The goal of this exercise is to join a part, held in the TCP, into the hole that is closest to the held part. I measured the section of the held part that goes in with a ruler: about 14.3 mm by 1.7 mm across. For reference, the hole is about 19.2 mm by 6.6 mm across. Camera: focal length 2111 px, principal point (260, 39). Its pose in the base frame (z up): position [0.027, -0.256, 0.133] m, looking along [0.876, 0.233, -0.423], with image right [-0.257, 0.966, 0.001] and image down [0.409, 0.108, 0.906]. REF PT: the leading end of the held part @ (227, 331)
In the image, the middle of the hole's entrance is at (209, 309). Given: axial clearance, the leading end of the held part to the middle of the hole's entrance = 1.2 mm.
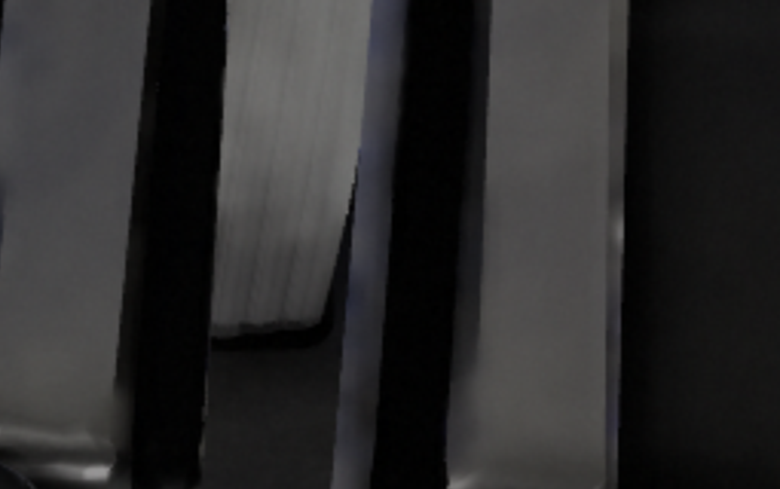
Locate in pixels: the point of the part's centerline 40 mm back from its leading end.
(259, 117)
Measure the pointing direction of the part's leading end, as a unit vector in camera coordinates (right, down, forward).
[-0.06, 0.44, 0.90]
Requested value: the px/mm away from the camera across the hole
12.5
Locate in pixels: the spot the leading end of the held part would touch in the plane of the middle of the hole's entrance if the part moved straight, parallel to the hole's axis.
(226, 336)
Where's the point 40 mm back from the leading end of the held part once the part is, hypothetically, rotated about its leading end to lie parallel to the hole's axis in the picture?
(243, 128)
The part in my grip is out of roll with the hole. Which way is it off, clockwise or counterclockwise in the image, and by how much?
Counterclockwise, by 7.2°.
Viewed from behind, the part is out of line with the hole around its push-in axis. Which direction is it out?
Counterclockwise
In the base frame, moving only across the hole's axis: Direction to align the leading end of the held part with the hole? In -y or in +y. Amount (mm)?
-y, 1.3 mm
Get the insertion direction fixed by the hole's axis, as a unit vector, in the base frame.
[0.98, 0.22, 0.00]
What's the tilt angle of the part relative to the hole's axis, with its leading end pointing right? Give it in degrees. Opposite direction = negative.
-1.2
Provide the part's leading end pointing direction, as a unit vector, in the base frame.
[0.98, 0.20, 0.02]
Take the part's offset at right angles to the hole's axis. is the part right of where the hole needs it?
yes
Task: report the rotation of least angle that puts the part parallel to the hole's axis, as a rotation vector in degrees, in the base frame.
[0, 1, 1]
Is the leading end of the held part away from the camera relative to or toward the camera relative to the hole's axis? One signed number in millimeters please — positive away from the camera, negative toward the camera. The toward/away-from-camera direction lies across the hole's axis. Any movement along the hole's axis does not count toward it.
-2.0
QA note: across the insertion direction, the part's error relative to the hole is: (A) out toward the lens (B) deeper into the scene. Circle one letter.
A
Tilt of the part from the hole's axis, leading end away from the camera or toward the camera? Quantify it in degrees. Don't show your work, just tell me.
Toward, 1.1°
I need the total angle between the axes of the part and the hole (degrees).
1.7°
